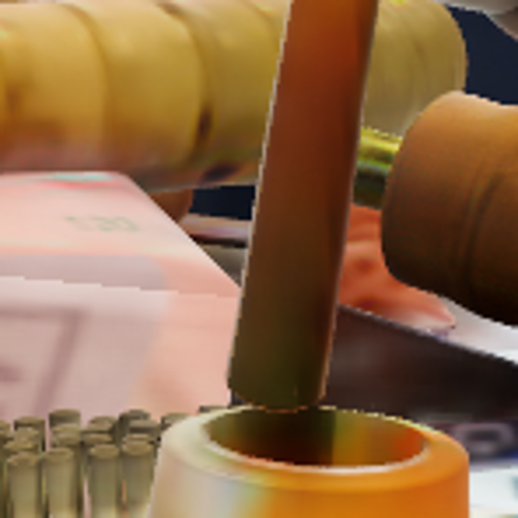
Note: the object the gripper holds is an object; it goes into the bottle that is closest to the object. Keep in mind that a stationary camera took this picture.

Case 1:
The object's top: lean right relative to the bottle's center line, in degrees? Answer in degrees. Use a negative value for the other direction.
8.3

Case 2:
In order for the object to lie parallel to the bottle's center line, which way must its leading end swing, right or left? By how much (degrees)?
8.3° right

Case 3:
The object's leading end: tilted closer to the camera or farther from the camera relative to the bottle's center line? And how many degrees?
3.8° farther

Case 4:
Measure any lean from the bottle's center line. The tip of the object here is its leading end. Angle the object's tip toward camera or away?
toward

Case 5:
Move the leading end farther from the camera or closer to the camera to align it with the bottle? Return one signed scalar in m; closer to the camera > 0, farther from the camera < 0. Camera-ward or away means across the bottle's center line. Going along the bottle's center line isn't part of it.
0.0042
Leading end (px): (271, 399)
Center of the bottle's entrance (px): (316, 436)
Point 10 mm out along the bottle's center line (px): (327, 292)
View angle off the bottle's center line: 73.9°
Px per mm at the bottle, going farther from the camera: 4.1
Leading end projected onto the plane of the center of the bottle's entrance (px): (269, 416)
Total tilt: 9.1°
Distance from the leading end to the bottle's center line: 0.0053 m
